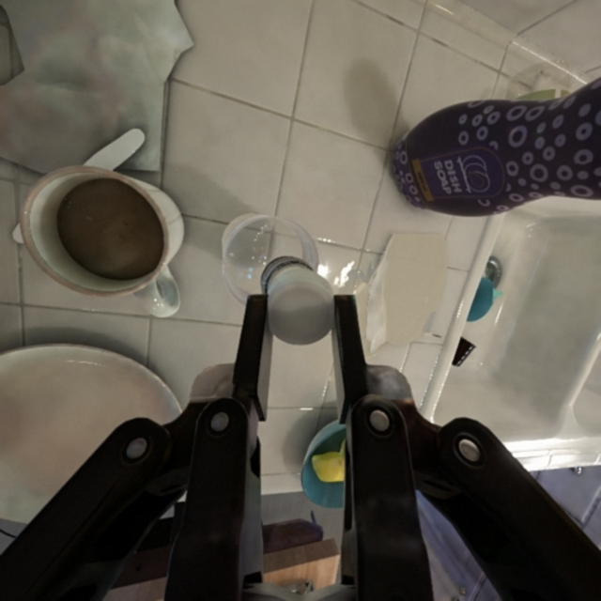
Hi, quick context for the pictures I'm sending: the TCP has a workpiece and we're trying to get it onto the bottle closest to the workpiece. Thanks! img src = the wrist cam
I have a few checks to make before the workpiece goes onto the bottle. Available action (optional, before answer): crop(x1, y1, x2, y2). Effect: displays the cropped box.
crop(220, 220, 350, 350)
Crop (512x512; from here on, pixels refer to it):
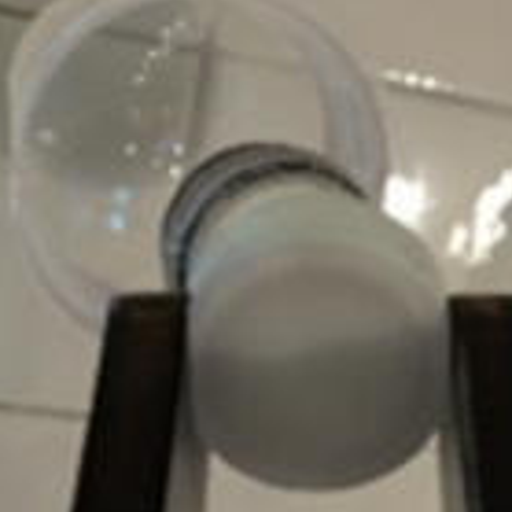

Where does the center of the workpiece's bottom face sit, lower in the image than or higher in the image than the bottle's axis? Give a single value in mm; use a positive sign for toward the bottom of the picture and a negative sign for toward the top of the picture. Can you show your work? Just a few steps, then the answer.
Leading end at x=316, y=317, bottle at x=294, y=279
Gap along the axis ≈ 19.6 mm
Pushed straight on, it lands at x=271, y=266
Its miss has a component of 14.8 px toward the top of the picture
Scale that way ≈ 8.41 px/mm
Offset = 14.8 / 8.41 = 1.8 mm
Answer: -1.8

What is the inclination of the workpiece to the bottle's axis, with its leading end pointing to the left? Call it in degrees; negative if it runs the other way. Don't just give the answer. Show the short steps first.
Leading end at x=316, y=317
10 mm back along its center line: x=316, y=361
If it were straight, that would be at x=344, y=350
The difference has a component of 27.4 px to the left
At about 10.77 px/mm, that's 27.4 / 10.77 = 2.5 mm
Its tail end leans asin(2.5 / 10) = 14° that way, so its leading end points to the right
Answer: -14

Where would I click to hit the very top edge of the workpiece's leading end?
x=316, y=190

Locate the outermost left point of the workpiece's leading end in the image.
x=183, y=314

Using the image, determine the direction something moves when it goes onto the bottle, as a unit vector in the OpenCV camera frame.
[-0.26, -0.30, 0.92]

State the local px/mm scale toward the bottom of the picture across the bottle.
8.4
